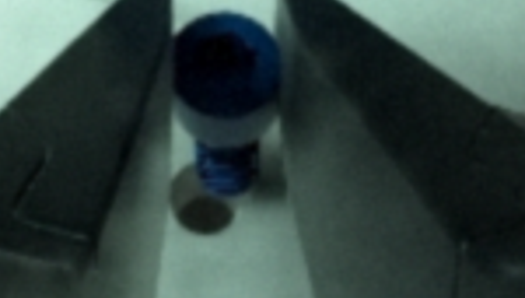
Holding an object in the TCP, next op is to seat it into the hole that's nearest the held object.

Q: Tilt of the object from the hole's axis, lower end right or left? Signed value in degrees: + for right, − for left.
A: +1

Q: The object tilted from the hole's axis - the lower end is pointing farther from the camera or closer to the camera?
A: Closer

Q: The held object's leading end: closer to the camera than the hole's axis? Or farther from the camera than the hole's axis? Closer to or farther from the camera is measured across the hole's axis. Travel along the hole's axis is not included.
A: Farther

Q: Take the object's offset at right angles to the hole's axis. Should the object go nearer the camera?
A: Yes
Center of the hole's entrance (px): (205, 196)
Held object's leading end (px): (227, 165)
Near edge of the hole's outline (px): (205, 233)
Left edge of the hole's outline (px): (169, 195)
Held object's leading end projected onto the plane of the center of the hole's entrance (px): (227, 177)
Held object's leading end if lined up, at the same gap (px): (204, 185)
